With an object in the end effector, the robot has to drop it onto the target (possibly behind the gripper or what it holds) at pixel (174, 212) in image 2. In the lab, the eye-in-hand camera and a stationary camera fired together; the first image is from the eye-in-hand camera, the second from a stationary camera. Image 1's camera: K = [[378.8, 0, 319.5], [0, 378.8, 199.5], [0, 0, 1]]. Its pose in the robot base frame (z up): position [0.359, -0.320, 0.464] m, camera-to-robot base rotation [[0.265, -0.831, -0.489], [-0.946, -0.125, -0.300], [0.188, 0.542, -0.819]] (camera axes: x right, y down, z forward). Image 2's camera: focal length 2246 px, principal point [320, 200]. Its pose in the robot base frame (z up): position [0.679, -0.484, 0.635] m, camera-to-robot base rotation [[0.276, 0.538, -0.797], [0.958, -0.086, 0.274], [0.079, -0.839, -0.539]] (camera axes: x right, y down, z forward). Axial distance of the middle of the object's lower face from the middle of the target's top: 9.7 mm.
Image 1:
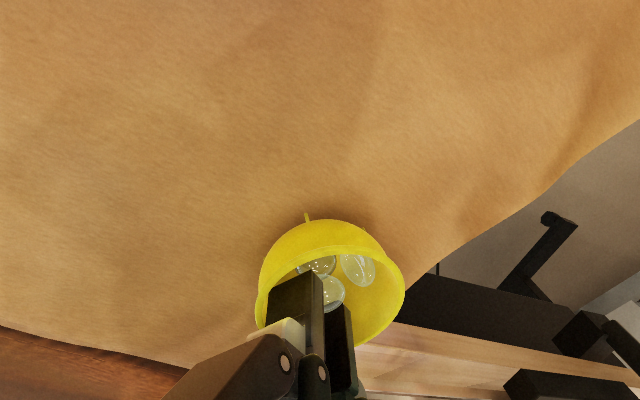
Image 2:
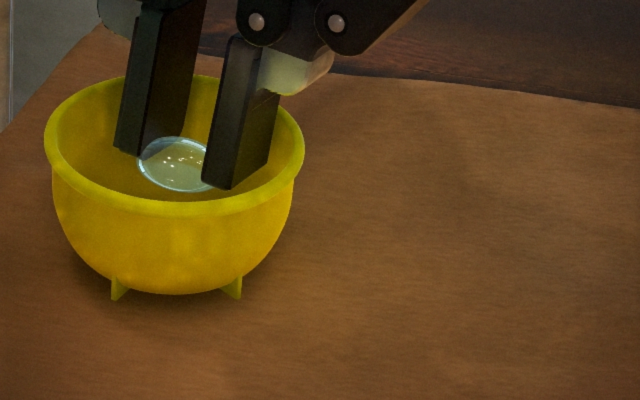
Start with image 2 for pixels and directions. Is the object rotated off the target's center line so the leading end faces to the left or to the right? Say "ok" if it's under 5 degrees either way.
left

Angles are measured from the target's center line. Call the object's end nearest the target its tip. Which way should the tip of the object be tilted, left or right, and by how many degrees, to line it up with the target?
Right, 7 degrees

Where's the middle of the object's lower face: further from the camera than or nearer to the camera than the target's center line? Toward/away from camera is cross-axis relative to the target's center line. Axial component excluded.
further

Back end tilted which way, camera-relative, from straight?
Away from the camera.
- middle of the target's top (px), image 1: [318, 271]
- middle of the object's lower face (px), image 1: [320, 288]
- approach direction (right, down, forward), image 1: [-0.19, -0.54, 0.82]
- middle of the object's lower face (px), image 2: [178, 175]
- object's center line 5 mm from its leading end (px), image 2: [182, 157]
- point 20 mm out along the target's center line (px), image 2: [178, 139]
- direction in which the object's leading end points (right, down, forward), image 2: [-0.20, 0.87, 0.46]
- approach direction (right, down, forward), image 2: [-0.08, 0.84, 0.54]
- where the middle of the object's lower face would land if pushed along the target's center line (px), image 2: [176, 210]
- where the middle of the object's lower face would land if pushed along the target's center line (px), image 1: [316, 272]
